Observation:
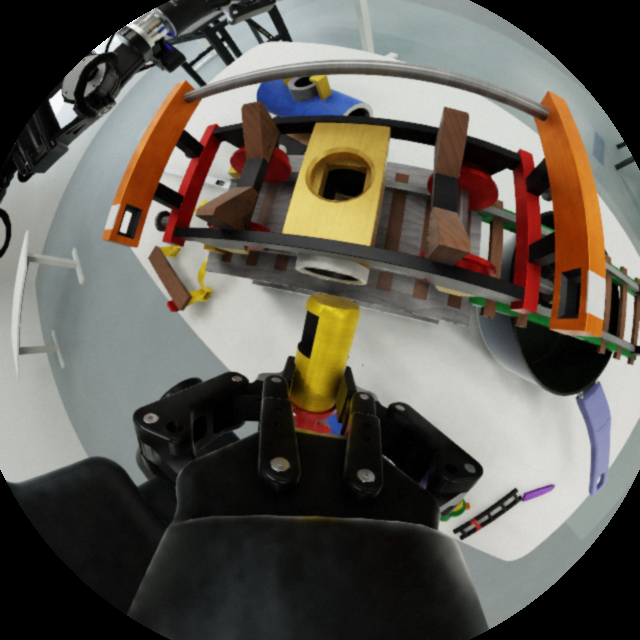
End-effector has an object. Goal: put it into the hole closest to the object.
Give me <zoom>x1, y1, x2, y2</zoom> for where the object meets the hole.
<zoom>180, 250, 460, 530</zoom>
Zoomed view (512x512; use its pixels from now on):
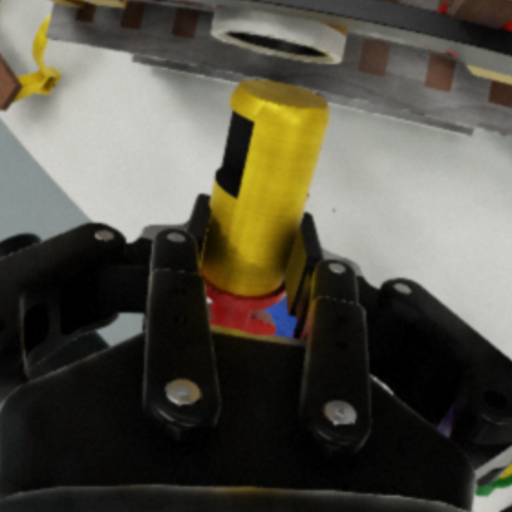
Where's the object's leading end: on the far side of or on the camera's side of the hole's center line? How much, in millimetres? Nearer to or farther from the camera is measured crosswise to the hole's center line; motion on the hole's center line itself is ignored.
Unclear from this view: probably between 4.0 mm to the camera's side and 15.0 mm to the far side. I'd look again from closer, or from another side.
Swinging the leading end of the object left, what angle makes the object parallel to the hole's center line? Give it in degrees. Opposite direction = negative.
1
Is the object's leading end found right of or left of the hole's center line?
Right
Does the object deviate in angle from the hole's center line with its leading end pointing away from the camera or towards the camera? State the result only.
Towards
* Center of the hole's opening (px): (275, 46)
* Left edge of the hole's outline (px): (219, 35)
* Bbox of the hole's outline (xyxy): [219, 32, 330, 60]
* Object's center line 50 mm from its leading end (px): (251, 229)
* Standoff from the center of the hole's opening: 13.3 mm
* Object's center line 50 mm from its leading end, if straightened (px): (249, 245)
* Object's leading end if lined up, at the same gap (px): (266, 89)
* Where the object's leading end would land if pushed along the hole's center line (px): (292, 51)
